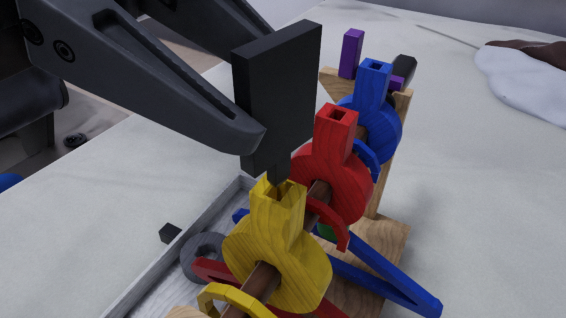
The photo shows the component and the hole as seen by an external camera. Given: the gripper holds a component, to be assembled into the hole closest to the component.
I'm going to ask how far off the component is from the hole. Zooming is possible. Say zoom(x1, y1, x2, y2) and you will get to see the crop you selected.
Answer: zoom(230, 120, 330, 220)
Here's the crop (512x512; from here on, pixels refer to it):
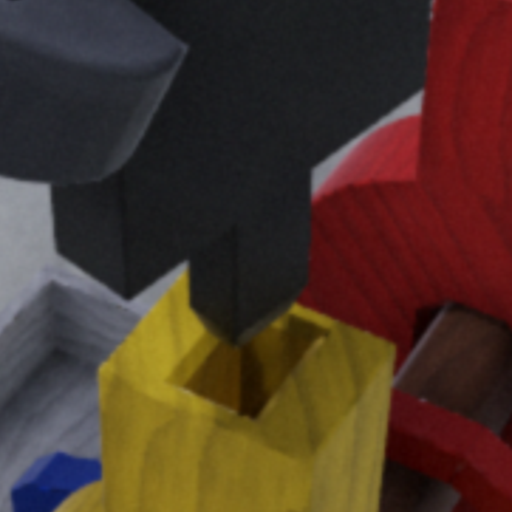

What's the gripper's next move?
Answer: Roll the component 14° counterclockwise, as seen from its top. Then push it straight in.
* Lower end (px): [248, 321]
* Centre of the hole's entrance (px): [248, 355]
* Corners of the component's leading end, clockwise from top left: [196, 332], [261, 283], [300, 309], [236, 359]
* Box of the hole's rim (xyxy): [173, 298, 321, 416]
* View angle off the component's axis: 44°
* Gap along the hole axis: 3.2 mm
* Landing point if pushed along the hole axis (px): [247, 351]
